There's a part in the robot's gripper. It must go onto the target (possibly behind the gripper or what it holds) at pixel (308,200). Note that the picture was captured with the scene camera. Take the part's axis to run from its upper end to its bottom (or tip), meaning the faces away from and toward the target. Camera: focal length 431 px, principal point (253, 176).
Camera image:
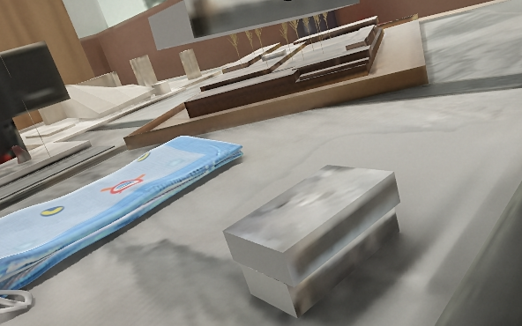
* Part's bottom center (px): (263, 25)
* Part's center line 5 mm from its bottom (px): (260, 11)
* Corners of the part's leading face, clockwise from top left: (157, 50), (194, 38), (359, 2), (310, 16)
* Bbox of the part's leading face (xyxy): [157, 2, 359, 50]
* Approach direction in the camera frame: [0.30, 0.90, 0.33]
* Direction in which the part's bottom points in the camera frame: [0.23, 0.93, 0.29]
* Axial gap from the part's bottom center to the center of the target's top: 84.6 mm
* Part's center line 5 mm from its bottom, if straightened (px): (259, 12)
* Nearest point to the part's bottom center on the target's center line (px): (258, 26)
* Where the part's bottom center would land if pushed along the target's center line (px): (317, 214)
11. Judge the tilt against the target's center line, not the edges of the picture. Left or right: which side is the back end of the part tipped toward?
Right
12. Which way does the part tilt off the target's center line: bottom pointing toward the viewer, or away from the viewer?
Toward
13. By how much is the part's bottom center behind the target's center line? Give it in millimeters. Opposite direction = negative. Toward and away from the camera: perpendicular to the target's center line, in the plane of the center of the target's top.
-17.0
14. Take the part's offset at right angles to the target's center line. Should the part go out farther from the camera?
Yes
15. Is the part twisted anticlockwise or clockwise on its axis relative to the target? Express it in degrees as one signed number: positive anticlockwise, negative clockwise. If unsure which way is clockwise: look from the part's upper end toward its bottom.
-1
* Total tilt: 5°
